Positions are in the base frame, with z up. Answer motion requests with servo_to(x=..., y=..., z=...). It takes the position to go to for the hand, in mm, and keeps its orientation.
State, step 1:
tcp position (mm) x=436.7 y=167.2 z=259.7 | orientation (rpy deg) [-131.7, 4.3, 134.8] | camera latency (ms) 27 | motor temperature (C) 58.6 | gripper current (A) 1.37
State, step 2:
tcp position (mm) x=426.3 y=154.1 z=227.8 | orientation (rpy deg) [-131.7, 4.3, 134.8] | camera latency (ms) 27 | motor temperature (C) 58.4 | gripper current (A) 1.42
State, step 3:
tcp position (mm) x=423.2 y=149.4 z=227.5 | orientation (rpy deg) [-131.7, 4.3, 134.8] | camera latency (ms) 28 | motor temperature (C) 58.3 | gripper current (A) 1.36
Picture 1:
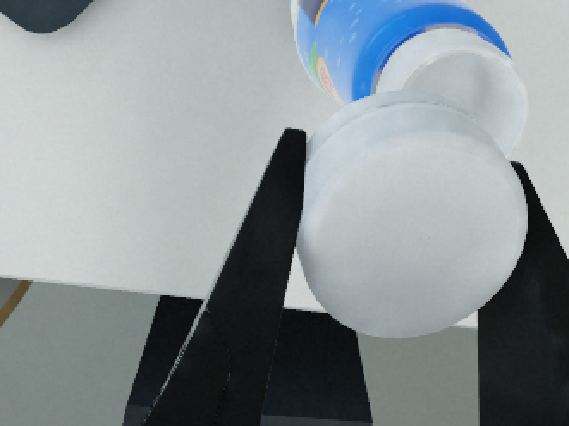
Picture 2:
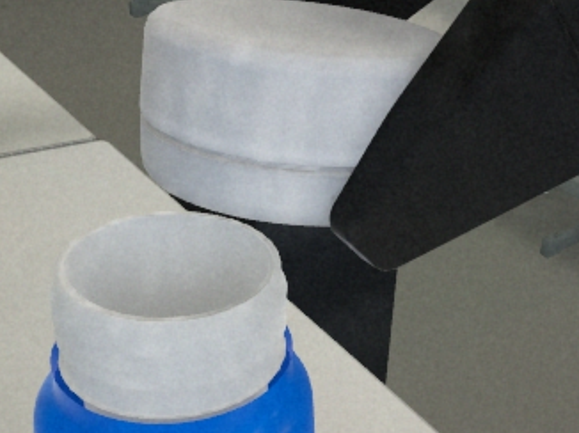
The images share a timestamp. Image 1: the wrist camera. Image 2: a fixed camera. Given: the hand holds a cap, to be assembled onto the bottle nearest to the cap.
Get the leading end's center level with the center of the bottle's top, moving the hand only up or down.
servo_to(x=423.2, y=149.4, z=207.6)
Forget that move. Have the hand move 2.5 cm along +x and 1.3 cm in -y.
servo_to(x=448.2, y=136.4, z=227.5)
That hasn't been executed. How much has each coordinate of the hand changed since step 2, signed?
x=-3.1 y=-4.7 z=-0.3
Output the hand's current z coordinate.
227.5 mm
